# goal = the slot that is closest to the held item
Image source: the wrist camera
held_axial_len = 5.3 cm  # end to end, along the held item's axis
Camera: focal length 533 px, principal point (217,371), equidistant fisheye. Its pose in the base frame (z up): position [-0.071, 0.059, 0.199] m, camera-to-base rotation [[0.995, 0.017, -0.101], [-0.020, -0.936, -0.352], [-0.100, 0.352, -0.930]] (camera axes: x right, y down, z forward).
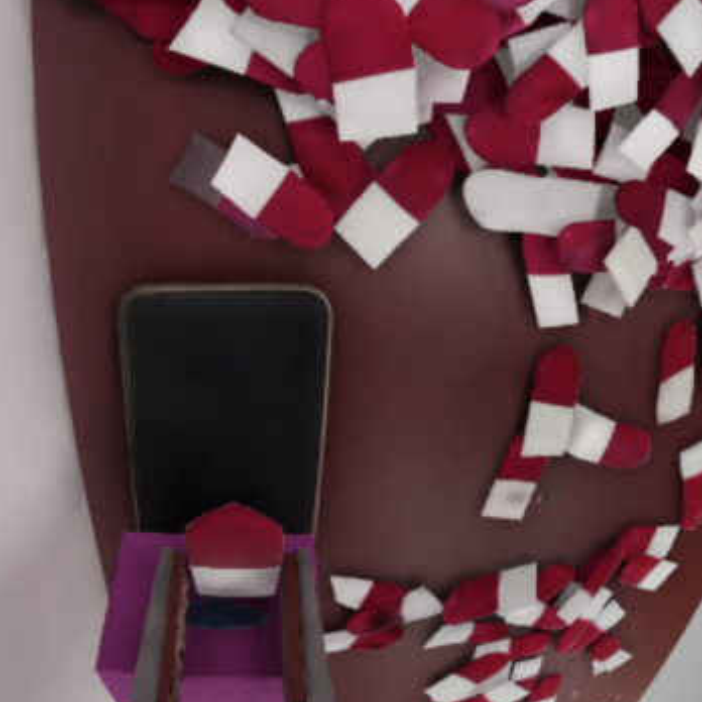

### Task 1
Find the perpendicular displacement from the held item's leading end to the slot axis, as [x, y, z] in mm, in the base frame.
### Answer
[-6.7, -1.9, 6.7]
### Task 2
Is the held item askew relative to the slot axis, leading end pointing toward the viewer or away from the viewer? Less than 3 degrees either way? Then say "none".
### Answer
Away
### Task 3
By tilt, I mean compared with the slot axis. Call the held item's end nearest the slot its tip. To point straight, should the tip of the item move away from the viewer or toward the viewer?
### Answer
toward
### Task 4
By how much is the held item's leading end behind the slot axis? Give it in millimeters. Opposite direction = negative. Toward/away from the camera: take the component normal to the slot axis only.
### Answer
5.9
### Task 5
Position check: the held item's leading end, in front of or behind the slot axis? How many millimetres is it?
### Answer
Behind, 5.9 mm
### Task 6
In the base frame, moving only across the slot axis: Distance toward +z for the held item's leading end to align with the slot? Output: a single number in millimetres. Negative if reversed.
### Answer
6.7
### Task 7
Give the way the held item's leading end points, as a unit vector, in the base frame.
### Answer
[-0.02, -0.90, -0.44]
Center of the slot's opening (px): (212,612)
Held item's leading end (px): (236,589)
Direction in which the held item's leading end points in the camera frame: [0.04, 0.68, 0.73]
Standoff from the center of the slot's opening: 3.0 mm
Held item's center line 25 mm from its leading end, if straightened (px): (234,544)
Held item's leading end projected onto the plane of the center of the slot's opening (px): (236,594)
